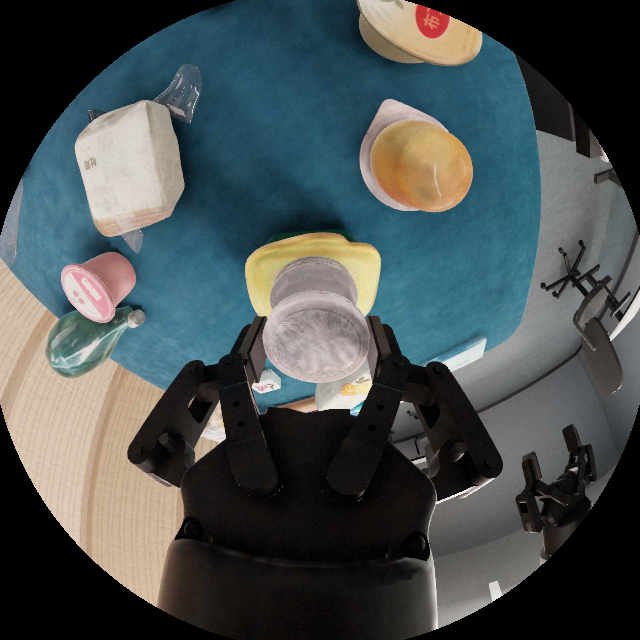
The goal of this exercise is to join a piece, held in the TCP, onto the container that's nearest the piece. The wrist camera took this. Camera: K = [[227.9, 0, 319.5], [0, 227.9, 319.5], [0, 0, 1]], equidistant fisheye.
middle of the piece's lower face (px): (316, 337)
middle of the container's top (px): (315, 309)
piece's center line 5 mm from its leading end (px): (316, 342)
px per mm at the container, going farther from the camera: 1.1
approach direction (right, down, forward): [-0.08, -0.73, 0.68]
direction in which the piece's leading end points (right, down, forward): [0.03, -0.54, 0.84]
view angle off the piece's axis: 37 degrees
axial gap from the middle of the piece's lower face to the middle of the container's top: 24.5 mm
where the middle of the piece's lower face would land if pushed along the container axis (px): (314, 308)
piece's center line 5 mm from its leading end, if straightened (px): (317, 343)

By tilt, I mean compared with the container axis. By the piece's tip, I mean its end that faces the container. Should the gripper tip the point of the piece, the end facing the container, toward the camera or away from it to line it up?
Toward the camera

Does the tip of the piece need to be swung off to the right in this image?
No.

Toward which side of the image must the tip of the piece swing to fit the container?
Left
